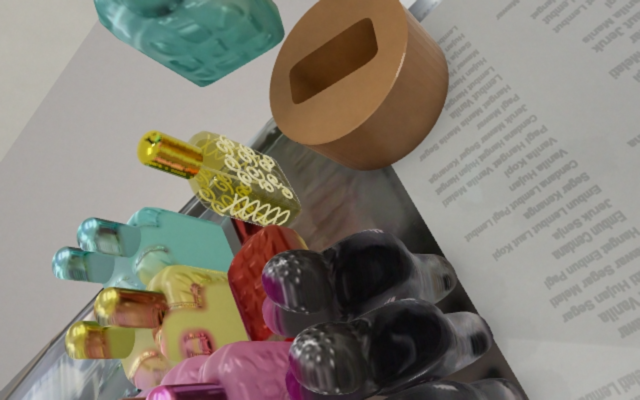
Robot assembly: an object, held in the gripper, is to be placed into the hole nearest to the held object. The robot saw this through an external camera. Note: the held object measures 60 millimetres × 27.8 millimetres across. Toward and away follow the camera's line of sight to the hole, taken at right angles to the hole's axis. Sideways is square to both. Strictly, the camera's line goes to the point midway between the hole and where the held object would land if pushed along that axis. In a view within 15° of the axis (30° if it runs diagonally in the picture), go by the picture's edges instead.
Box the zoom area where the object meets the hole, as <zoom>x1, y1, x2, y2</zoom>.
<zoom>90, 0, 410, 320</zoom>
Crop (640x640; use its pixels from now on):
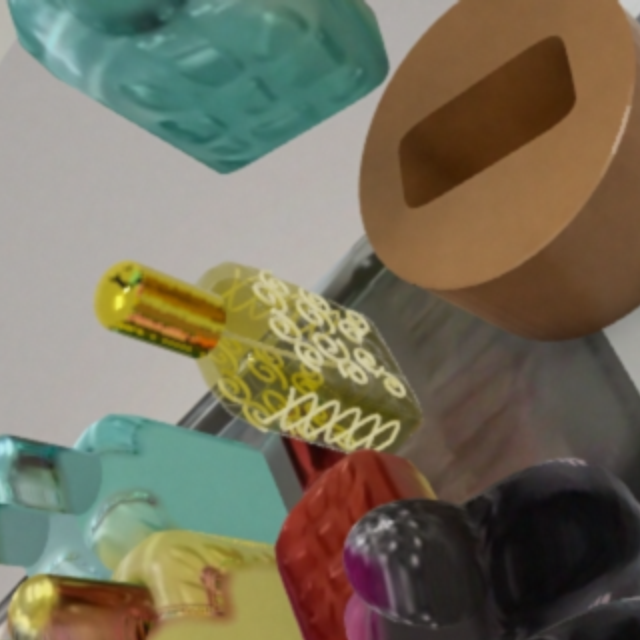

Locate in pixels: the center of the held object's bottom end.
[295, 95]

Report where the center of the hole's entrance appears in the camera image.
[480, 125]

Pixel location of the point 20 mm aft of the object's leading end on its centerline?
[249, 59]

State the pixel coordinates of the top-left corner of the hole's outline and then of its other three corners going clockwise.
[396, 136], [560, 25], [580, 111], [406, 216]

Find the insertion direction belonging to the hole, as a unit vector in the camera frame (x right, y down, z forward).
[0.62, 0.24, 0.74]

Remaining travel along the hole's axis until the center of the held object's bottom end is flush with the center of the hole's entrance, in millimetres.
43.9 mm

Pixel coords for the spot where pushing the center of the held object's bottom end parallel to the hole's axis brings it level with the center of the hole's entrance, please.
[401, 163]

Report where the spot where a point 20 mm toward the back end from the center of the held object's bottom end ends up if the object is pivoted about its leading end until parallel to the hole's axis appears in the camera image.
[238, 58]

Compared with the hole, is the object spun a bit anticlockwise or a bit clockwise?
anticlockwise

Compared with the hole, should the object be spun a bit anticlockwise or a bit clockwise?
clockwise

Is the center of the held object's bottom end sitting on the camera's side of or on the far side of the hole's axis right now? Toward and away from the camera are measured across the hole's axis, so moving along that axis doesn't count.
Far side

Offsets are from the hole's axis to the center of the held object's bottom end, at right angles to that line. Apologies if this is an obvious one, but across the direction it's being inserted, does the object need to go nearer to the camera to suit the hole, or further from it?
nearer

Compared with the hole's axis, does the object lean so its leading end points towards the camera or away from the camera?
Away

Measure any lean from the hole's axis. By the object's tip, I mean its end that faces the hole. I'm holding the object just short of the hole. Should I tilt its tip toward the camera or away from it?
Toward the camera.

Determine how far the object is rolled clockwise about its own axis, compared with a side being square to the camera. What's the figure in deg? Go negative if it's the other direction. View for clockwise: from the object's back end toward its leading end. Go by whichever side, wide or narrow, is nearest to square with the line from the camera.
30.8
